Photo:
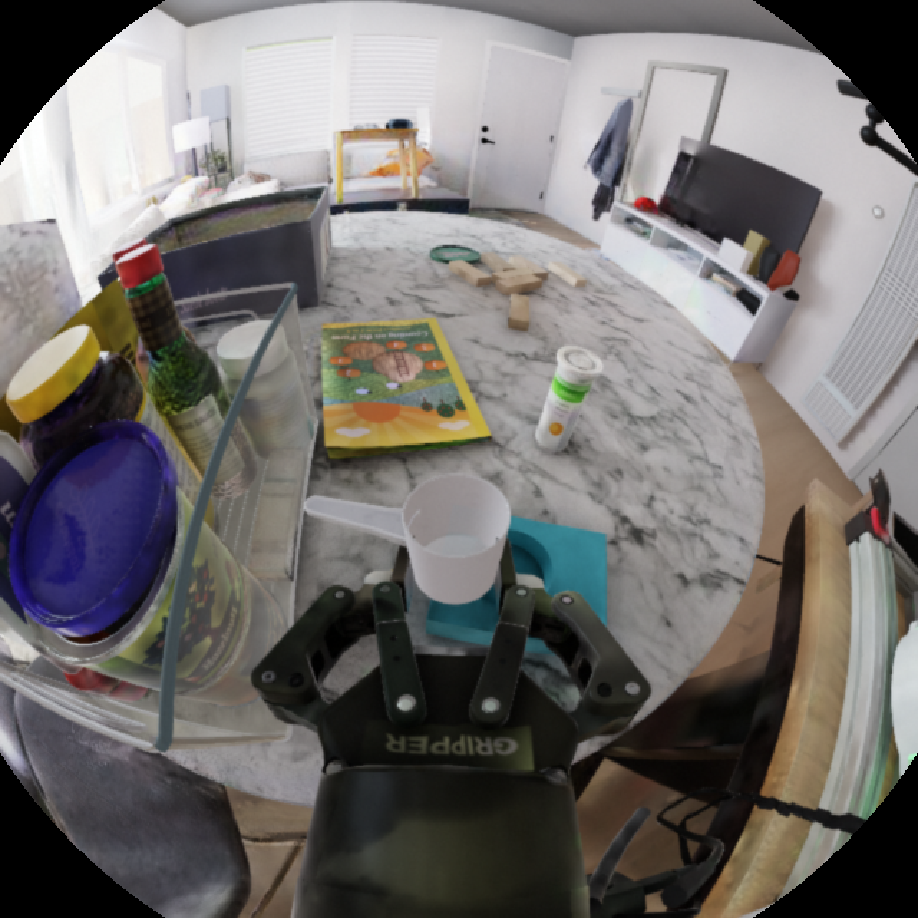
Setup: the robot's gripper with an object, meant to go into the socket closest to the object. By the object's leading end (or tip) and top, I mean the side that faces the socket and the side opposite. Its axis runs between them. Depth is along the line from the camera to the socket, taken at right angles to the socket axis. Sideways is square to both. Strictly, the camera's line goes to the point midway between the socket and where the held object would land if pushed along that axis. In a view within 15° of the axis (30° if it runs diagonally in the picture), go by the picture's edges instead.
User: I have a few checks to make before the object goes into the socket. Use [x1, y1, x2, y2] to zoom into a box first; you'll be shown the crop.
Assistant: [290, 380, 670, 760]
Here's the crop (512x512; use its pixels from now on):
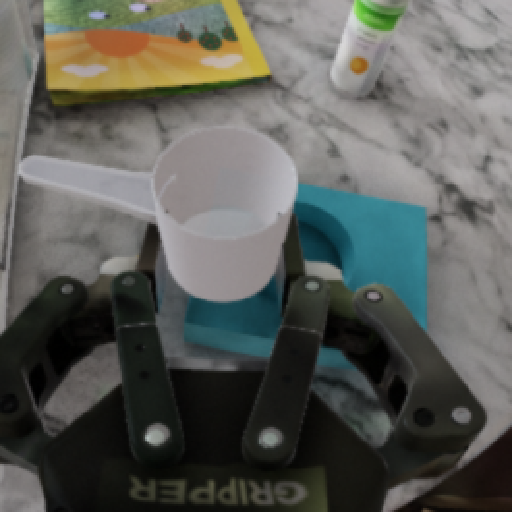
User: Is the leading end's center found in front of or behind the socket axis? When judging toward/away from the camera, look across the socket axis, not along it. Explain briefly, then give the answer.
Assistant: Leading end at (222, 252), socket at (297, 253)
Gap along the axis ≈ 6.5 mm
Pushed straight in, it lands at (221, 259)
Its miss has a component of 32.3 px toward the viewer
Scale that way ≈ 2.22 px/mm
Offset = 32.3 / 2.22 = 14.5 mm
Answer: In front
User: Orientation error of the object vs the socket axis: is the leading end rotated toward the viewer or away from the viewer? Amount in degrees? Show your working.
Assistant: Leading end at (222, 252)
30 mm back along its center line: (223, 209)
If it were straight, that would be at (230, 218)
The difference has a component of 6.7 px away from the viewer
At about 2.59 px/mm, that's 6.7 / 2.59 = 2.6 mm
Its top leans asin(2.6 / 30) = 5° that way, so its leading end points toward the viewer
Answer: 5° toward
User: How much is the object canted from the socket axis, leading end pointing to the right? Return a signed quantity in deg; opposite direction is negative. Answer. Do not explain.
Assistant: +6
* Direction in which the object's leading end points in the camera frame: [-0.02, 0.73, 0.69]
